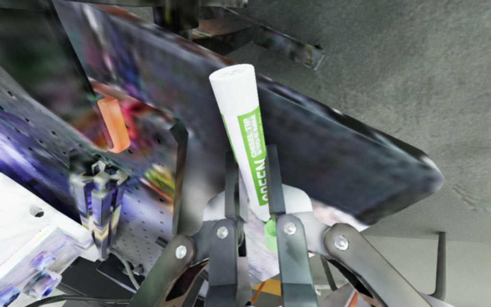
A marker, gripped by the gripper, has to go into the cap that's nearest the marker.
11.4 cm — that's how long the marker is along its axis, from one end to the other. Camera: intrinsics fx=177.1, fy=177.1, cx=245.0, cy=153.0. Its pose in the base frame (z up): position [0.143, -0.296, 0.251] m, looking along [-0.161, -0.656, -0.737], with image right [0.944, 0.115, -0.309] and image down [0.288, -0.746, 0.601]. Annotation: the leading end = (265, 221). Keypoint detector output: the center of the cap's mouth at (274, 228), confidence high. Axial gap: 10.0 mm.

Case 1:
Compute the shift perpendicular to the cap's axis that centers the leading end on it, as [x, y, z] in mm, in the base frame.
[6.4, 1.6, -1.4]

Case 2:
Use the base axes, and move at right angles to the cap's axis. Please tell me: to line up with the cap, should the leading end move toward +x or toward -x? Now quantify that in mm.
+x, 6.4 mm

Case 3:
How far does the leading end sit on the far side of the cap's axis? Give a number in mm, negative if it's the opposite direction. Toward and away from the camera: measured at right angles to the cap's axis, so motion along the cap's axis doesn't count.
0.3

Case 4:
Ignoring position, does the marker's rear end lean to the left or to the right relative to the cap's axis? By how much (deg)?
left, 4 deg

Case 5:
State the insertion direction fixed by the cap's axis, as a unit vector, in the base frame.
[0.24, -0.97, 0.00]

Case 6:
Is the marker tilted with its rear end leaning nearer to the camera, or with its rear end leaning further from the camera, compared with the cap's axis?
nearer

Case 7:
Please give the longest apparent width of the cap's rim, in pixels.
17 px

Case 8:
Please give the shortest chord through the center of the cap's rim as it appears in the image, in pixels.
15 px

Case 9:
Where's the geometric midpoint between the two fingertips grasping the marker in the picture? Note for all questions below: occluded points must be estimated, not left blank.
(253, 156)

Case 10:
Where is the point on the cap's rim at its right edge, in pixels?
(282, 228)

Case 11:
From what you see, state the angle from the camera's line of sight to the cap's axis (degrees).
30 deg

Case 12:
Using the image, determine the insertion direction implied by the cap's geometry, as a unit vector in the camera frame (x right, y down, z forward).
[0.12, 0.79, 0.60]

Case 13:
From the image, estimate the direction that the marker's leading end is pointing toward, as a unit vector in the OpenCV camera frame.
[0.20, 0.76, 0.61]

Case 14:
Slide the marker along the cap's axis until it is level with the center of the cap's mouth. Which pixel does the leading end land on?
(266, 228)
